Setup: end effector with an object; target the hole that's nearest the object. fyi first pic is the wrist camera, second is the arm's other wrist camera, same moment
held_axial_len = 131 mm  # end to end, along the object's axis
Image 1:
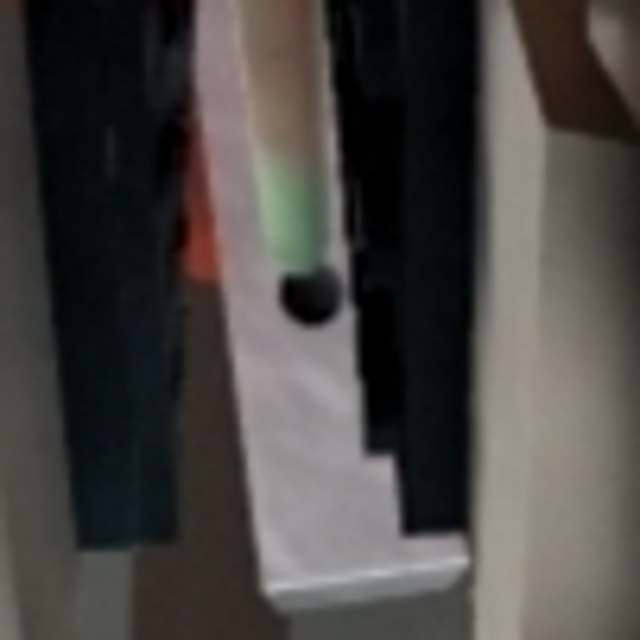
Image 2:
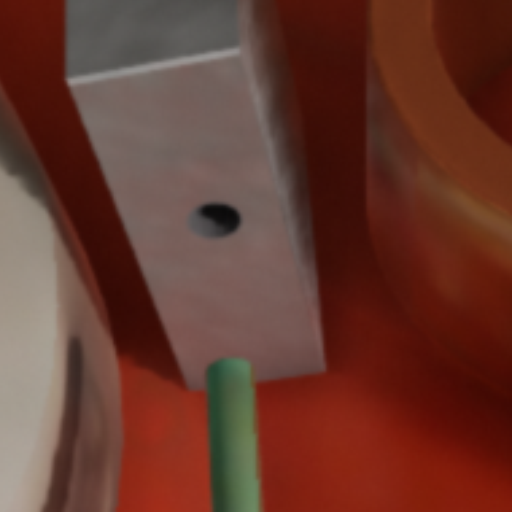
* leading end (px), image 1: [297, 241]
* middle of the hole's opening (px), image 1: [311, 293]
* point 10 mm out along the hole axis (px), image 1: [310, 275]
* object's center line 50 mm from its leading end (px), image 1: [282, 64]
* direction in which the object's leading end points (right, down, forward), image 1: [0.04, 0.35, 0.93]
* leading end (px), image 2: [229, 369]
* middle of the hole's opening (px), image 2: [214, 220]
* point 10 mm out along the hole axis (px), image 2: [217, 277]
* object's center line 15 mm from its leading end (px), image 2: [235, 467]
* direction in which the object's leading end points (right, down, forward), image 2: [-0.02, -0.89, 0.45]
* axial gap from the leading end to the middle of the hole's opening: 25.4 mm
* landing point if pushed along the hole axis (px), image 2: [221, 222]
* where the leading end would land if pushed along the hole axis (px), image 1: [303, 290]
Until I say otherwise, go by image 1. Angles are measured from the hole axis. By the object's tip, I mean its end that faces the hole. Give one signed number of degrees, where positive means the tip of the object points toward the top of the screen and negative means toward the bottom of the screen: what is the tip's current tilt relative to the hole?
-4
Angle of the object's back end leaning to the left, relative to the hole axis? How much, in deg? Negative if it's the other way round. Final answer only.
0
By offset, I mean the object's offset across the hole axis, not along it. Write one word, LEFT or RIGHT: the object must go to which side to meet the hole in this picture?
RIGHT
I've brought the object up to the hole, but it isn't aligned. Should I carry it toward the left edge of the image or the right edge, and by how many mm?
The right edge, 1.0 mm
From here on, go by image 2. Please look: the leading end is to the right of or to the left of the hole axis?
right
